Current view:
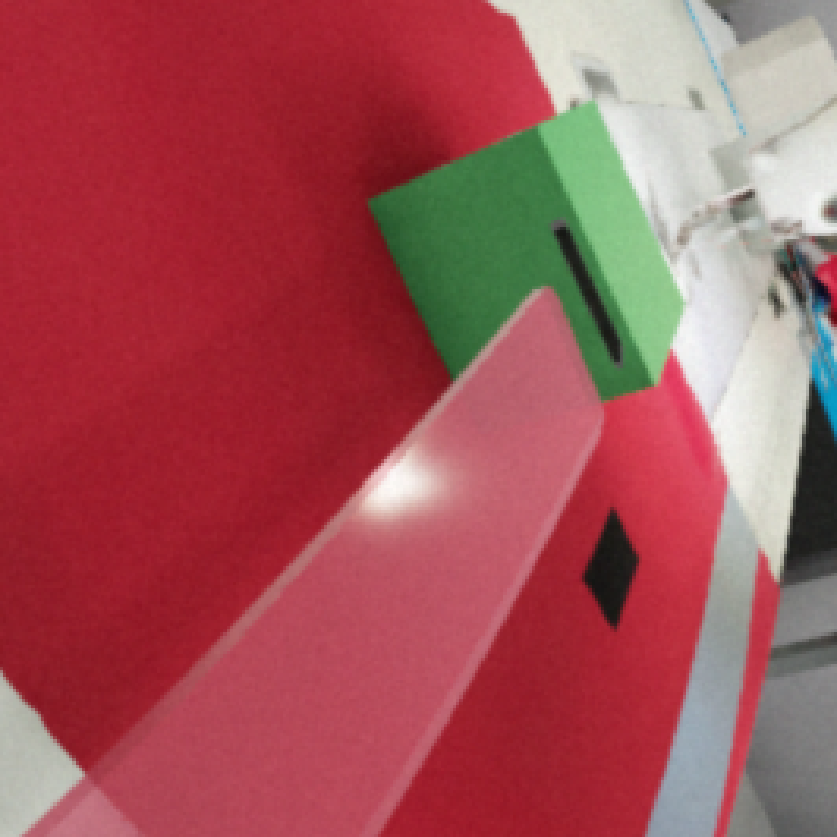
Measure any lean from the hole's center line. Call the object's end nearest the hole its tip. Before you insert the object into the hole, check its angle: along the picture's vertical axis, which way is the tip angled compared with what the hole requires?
Up

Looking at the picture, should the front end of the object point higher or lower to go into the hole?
lower

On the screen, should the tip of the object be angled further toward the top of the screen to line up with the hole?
No

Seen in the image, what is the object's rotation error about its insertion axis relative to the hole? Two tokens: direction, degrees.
clockwise 4.9

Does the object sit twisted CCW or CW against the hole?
It sits twisted 4.9° CW.

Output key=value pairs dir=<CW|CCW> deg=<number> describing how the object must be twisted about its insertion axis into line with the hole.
dir=CCW deg=4.9

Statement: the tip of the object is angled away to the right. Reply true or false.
true

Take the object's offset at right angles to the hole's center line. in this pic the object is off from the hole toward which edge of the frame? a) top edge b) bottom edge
b

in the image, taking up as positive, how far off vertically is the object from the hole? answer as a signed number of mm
-2.3 mm

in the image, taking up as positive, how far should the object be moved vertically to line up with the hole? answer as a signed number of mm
+2.3 mm

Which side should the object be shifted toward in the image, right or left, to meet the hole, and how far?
Left, 4.1 mm
